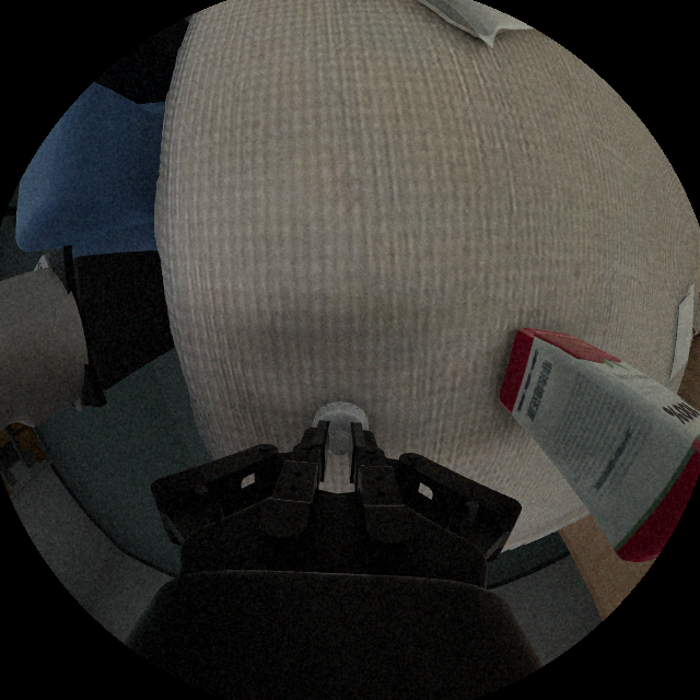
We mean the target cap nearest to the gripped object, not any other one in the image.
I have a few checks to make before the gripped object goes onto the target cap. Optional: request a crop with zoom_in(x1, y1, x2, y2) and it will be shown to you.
zoom_in(270, 370, 380, 480)
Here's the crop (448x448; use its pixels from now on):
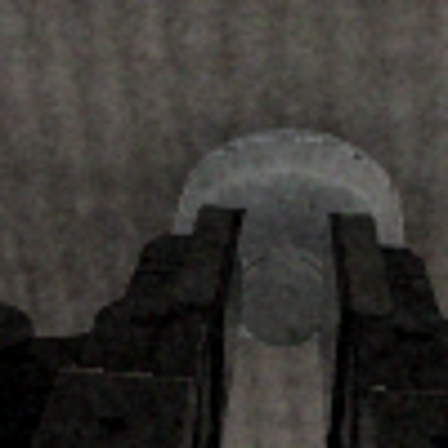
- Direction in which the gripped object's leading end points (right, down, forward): [0.00, -0.19, 0.98]
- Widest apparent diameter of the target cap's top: 229 px
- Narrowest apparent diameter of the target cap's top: 173 px
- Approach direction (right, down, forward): [0.02, -0.33, 0.94]
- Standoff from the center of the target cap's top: 4.4 mm
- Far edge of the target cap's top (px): (279, 347)
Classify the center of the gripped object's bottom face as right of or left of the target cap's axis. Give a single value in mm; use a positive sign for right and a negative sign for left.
-0.1
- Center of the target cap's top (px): (286, 265)
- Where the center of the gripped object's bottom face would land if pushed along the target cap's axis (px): (285, 265)
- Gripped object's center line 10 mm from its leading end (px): (281, 315)
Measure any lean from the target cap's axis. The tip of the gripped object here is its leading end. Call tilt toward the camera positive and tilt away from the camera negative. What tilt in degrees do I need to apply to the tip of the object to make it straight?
+8.5°
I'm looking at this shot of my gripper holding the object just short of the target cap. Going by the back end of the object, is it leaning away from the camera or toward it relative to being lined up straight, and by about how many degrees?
Toward the camera, 8.5°
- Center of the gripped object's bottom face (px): (283, 282)
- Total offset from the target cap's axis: 0.1 mm
